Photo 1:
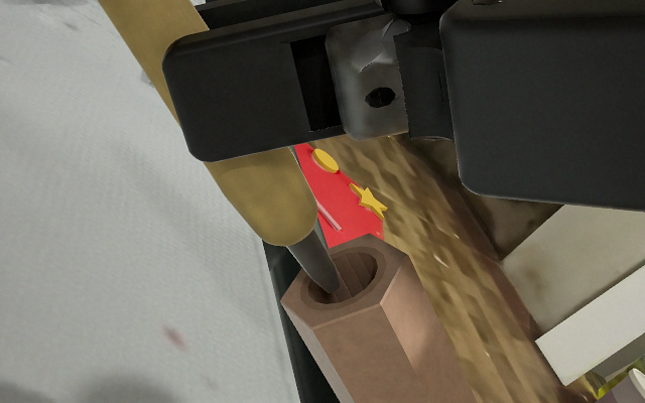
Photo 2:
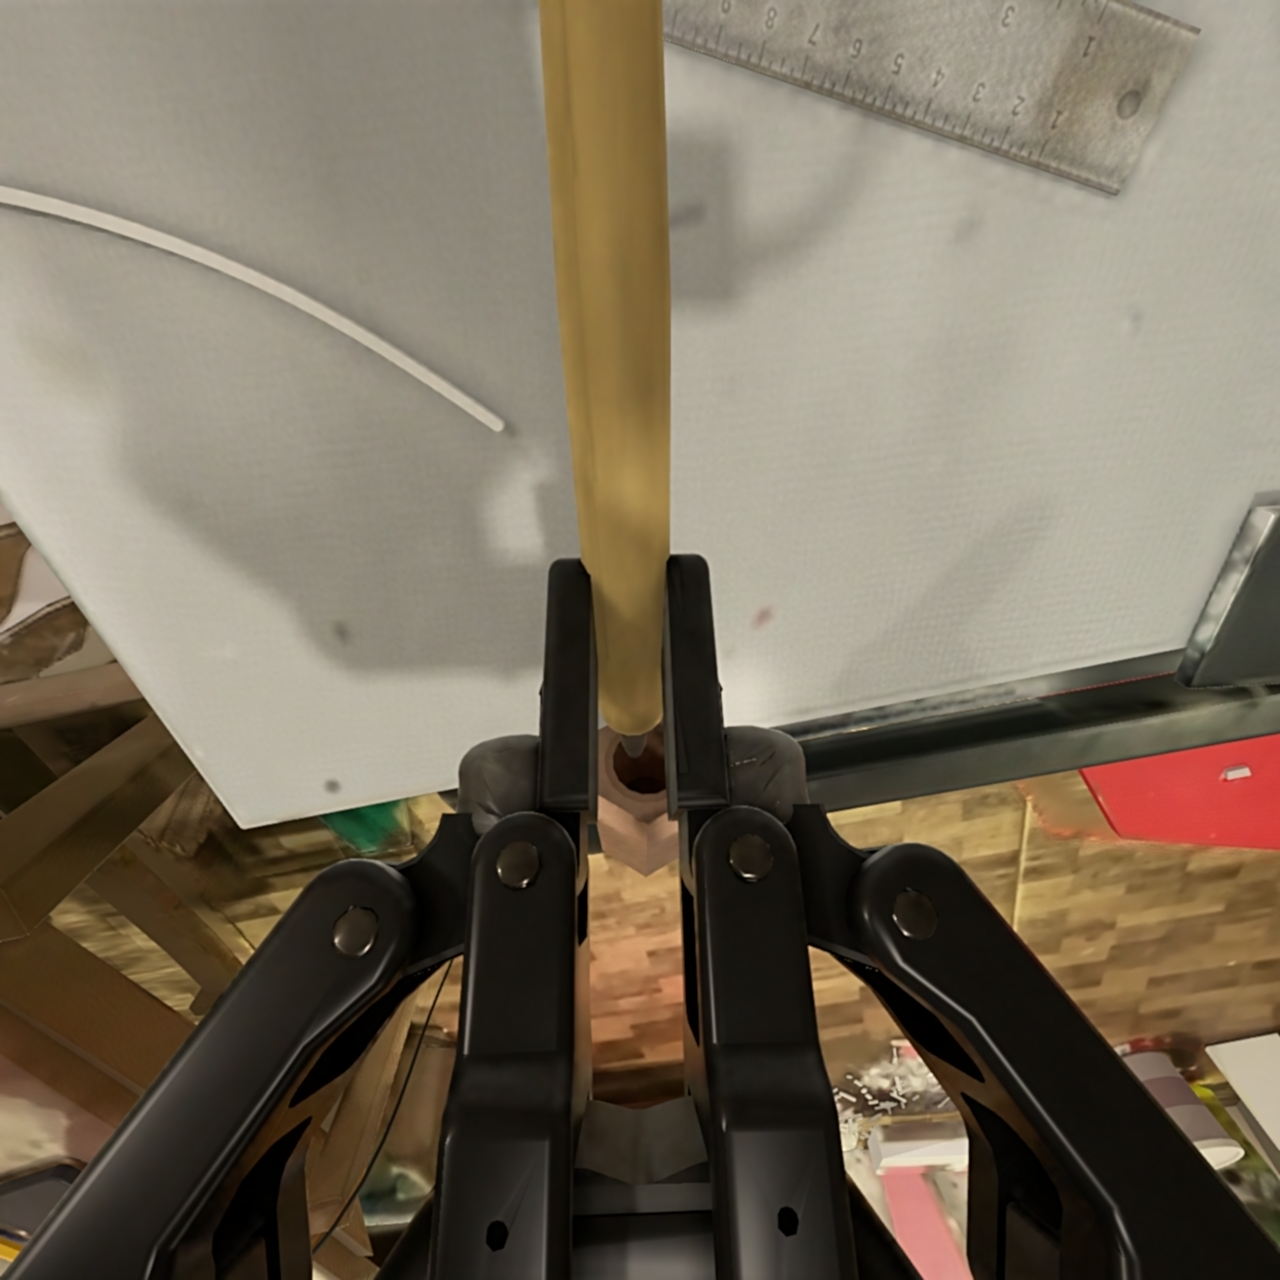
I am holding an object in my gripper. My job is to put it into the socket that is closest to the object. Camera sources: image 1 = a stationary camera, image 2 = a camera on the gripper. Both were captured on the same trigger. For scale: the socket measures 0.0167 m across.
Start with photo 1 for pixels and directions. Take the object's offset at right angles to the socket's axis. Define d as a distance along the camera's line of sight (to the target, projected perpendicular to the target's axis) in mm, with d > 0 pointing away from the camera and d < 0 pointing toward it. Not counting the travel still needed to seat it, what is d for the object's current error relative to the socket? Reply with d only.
-2.5
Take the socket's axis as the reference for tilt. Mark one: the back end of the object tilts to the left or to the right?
left
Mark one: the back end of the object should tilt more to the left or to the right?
right
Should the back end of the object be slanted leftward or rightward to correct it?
It should be slanted rightward.
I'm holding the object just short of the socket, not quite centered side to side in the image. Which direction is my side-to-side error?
Leftward.
